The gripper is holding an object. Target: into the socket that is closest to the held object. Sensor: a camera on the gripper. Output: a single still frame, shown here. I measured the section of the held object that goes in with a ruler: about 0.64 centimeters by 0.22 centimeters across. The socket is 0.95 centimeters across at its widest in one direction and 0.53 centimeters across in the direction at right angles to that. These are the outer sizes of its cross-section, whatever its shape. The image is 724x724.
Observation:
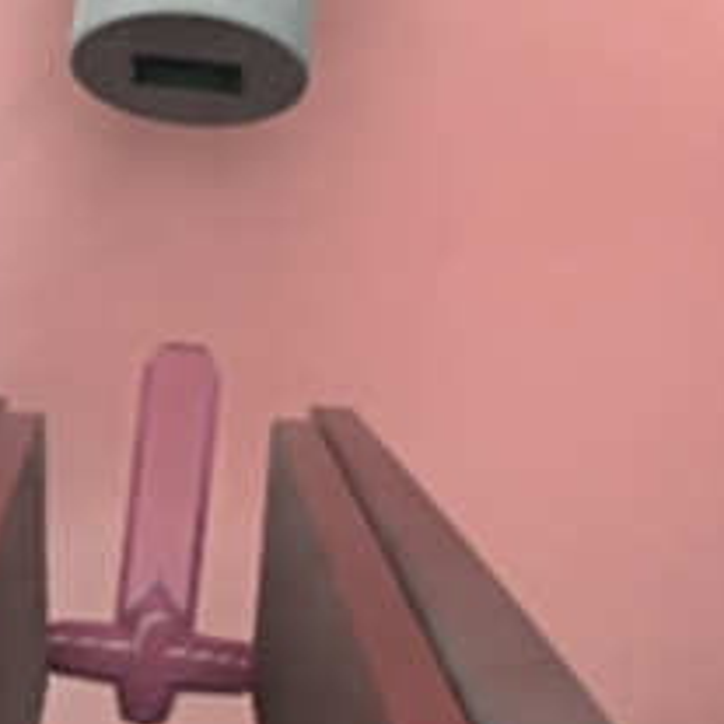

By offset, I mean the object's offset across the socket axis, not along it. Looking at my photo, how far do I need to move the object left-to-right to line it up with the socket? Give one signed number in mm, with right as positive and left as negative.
-2 mm
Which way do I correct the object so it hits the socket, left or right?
left
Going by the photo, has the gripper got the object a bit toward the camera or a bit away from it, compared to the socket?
A bit away from the camera, 4 mm.
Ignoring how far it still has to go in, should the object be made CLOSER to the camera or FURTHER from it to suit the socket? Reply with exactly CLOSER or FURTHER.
CLOSER
